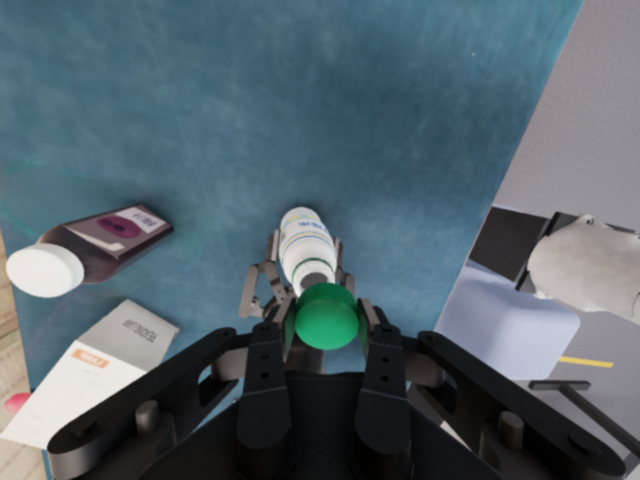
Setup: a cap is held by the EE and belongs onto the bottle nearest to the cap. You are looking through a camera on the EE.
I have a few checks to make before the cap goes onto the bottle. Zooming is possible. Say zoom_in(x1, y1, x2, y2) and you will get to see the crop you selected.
zoom_in(280, 220, 390, 330)
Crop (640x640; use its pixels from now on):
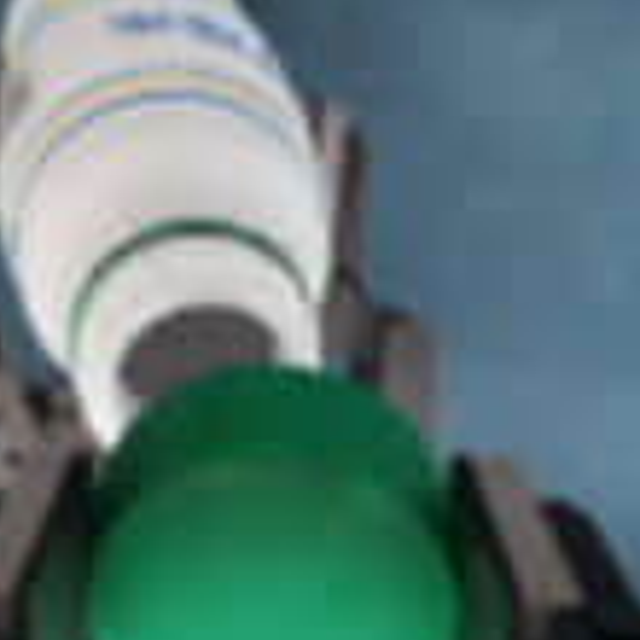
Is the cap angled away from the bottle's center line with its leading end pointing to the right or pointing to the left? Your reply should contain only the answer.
right
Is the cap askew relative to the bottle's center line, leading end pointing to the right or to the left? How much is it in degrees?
right, 10 degrees
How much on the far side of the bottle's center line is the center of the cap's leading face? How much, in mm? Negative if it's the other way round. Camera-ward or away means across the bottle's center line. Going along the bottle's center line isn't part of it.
-1.1
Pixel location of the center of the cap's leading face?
(270, 514)
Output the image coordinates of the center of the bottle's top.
(204, 386)
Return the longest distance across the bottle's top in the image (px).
239 px
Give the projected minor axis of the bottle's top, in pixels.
206 px
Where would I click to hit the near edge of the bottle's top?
(176, 281)
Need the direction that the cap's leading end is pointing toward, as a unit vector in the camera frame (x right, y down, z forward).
[0.03, -0.35, 0.94]
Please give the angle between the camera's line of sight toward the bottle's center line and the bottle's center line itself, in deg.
31 degrees
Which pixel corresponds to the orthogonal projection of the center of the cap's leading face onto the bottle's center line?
(238, 531)
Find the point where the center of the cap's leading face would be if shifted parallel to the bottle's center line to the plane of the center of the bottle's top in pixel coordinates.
(231, 372)
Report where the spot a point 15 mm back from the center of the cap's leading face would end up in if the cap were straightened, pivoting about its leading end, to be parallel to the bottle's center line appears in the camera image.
(293, 598)
